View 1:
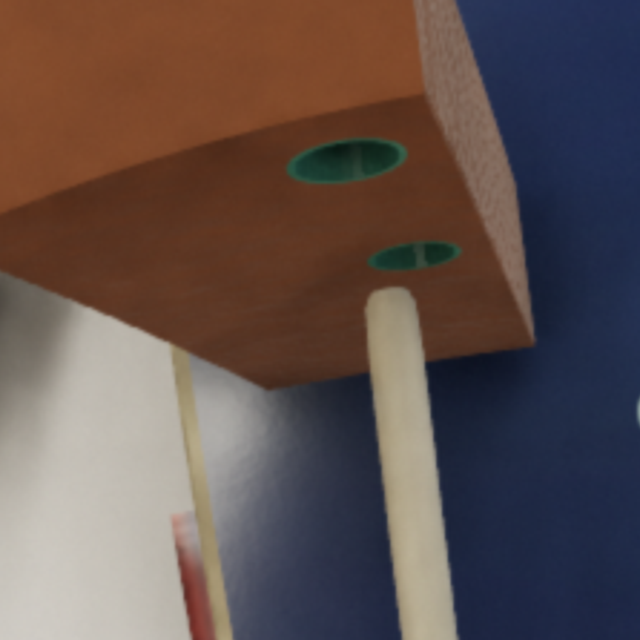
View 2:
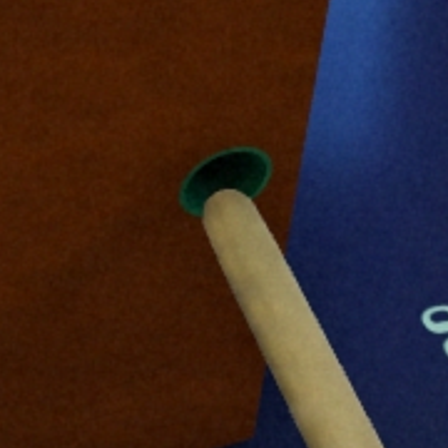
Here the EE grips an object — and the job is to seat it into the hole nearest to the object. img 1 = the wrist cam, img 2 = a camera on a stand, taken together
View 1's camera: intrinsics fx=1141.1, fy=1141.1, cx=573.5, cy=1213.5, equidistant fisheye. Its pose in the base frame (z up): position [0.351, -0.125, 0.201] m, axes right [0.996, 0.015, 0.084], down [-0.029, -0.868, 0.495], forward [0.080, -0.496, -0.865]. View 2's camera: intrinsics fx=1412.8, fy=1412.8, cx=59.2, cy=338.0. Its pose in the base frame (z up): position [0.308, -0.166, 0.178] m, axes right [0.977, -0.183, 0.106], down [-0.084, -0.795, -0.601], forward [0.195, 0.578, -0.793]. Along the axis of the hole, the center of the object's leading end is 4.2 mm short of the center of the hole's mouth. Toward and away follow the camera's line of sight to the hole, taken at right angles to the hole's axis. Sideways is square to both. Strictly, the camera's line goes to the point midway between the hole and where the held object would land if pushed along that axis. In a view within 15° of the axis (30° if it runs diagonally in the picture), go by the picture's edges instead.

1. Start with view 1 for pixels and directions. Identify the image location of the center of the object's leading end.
(389, 293)
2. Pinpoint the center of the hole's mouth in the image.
(414, 256)
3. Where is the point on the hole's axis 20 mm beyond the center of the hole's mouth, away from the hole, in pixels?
(439, 453)
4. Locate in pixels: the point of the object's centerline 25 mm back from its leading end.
(418, 551)
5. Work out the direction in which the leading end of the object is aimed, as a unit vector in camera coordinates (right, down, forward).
[-0.10, -0.87, -0.49]
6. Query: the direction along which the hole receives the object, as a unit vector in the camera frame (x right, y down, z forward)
[-0.11, -0.86, -0.50]
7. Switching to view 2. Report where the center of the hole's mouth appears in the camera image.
(225, 182)
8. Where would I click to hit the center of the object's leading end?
(222, 203)
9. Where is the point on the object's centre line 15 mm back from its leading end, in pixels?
(294, 346)
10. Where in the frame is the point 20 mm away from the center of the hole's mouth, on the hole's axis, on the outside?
(321, 370)
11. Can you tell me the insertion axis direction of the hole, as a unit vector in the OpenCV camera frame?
[-0.30, -0.78, 0.55]
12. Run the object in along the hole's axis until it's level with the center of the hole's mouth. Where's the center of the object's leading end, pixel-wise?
(203, 165)
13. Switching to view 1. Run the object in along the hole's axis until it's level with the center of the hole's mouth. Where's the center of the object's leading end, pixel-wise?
(384, 252)
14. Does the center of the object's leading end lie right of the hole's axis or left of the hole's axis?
left
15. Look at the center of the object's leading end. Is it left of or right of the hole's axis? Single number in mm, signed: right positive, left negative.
-3
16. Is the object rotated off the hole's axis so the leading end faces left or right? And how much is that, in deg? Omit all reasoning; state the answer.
right, 1 deg
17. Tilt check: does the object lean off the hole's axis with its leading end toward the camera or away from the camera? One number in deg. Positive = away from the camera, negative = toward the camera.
1
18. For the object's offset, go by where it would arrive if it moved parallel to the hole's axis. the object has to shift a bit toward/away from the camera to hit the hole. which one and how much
away, 3 mm
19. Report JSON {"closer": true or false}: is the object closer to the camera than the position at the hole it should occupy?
{"closer": true}
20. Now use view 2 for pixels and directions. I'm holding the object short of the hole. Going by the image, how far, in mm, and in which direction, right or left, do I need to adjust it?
1 mm, right
